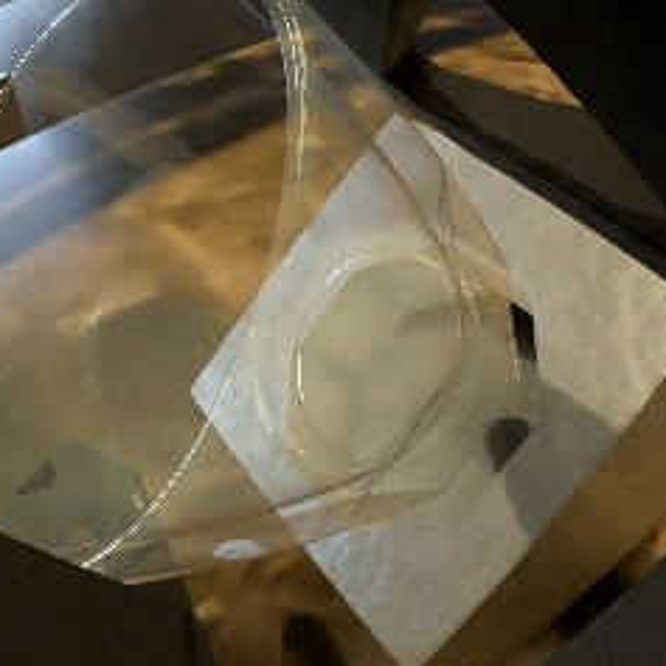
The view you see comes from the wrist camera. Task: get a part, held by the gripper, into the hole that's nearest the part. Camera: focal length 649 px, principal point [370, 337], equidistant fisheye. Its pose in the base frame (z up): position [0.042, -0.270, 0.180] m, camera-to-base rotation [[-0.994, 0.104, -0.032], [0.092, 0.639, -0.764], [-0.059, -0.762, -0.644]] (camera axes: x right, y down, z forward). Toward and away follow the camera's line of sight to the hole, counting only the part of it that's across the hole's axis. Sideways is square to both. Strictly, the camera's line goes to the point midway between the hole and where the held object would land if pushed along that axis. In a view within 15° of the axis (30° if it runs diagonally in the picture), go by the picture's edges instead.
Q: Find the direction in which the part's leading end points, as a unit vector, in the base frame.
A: [-0.51, -0.47, -0.72]
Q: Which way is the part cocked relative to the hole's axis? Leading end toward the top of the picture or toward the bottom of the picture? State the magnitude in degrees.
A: 6° up
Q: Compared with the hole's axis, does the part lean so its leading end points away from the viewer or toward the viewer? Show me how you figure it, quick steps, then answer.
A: Leading end at [386, 355]
50 mm back along its center line: [220, 297]
If it were straight, that would be at [216, 253]
The difference has a component of 22.3 px toward the viewer
At about 3.85 px/mm, that's 22.3 / 3.85 = 5.8 mm
Its back end leans asin(5.8 / 50) = 7° that way, so its leading end points away from the viewer
=> away
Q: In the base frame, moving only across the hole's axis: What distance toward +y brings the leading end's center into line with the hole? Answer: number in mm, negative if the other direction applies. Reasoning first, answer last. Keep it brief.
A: Move toward the bottom of the picture ≈ 3.7 mm, along [0.59, 0.53, -0.61]
Move away from the viewer ≈ 5.2 mm, along [0.61, -0.79, -0.09]
y: 3.7 × 0.53 + 5.2 × -0.79 = -2.1 mm
=> -2.1
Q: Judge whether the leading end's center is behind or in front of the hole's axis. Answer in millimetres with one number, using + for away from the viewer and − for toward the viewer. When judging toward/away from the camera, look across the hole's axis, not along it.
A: -5.2
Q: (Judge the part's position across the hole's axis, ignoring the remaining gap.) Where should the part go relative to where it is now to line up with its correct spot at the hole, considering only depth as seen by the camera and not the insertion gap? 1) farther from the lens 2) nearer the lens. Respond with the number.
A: 1
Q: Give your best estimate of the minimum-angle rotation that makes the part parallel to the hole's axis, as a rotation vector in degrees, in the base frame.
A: [8, -1, -5]
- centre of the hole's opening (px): [399, 382]
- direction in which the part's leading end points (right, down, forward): [0.51, 0.19, 0.84]
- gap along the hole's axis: 16.4 mm
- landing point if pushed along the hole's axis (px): [423, 377]
